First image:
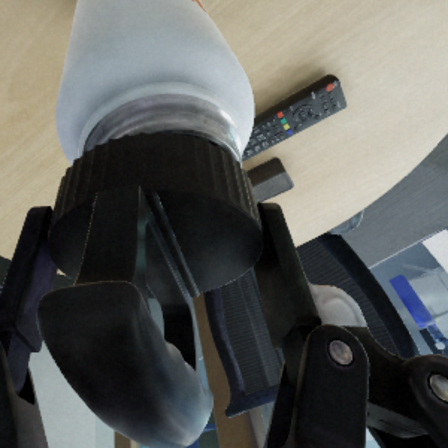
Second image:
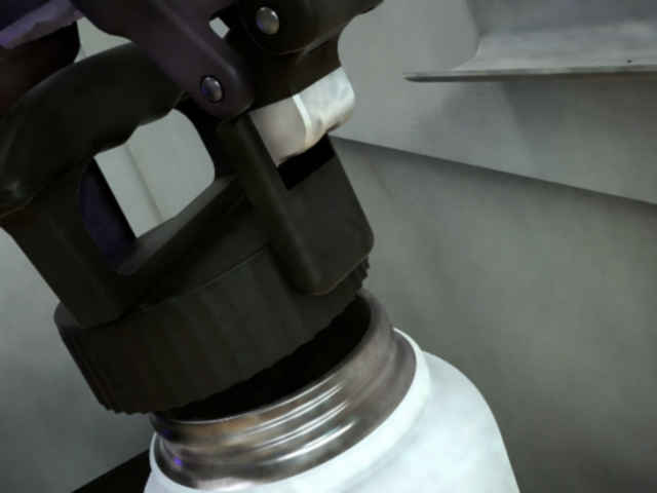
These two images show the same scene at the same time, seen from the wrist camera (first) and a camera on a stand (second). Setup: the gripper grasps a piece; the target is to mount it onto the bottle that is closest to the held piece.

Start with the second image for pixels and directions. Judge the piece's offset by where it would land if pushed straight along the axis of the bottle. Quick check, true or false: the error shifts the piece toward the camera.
False
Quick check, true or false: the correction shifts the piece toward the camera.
True
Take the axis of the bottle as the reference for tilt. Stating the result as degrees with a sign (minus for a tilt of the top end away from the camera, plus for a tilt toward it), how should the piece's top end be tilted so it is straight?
+4°
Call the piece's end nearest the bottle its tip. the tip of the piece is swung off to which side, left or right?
right
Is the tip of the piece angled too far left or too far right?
Too far right
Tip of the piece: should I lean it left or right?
Left.
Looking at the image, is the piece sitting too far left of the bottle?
Yes
